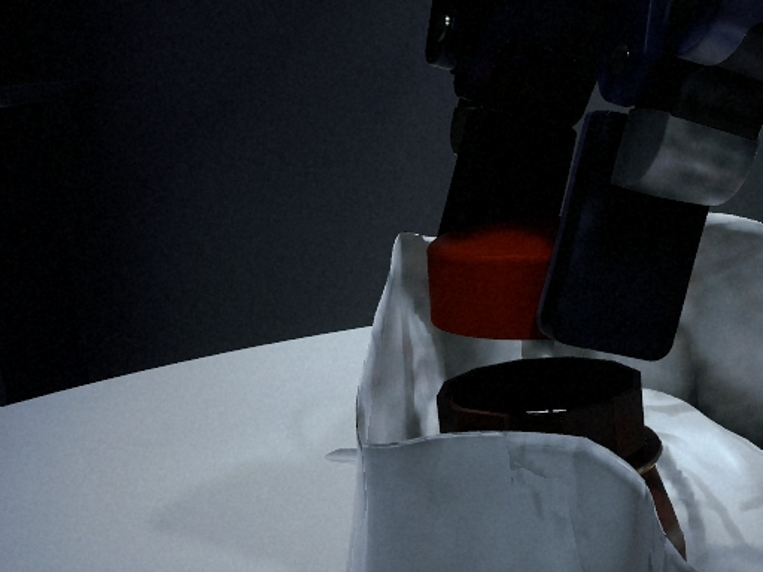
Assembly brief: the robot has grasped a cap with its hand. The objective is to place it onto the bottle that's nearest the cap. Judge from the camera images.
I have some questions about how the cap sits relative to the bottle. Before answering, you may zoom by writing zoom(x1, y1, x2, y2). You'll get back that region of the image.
zoom(330, 90, 760, 520)
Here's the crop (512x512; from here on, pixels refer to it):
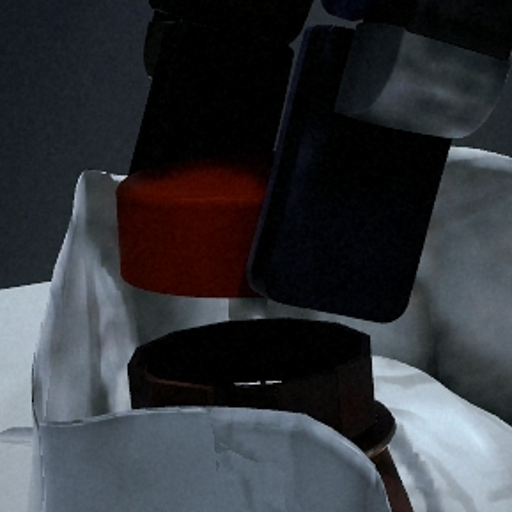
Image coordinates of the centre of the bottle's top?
[248, 349]
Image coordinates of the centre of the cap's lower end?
[263, 264]
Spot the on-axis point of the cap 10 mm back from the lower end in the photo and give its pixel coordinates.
[259, 200]
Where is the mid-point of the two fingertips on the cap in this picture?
[236, 291]
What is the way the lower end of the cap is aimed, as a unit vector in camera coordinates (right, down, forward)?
[0.08, 0.98, 0.18]
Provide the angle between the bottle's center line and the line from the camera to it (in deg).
73
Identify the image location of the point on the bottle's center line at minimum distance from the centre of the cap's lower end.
[240, 268]
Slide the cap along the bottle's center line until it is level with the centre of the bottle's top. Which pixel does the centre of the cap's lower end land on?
[270, 344]
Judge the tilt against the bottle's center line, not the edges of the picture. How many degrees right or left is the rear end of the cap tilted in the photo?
2° right.
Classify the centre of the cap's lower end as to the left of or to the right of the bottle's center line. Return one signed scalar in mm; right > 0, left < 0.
3.5
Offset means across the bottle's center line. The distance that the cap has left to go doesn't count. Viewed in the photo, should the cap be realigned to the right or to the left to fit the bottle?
Left
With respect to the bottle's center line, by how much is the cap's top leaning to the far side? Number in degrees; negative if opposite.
1
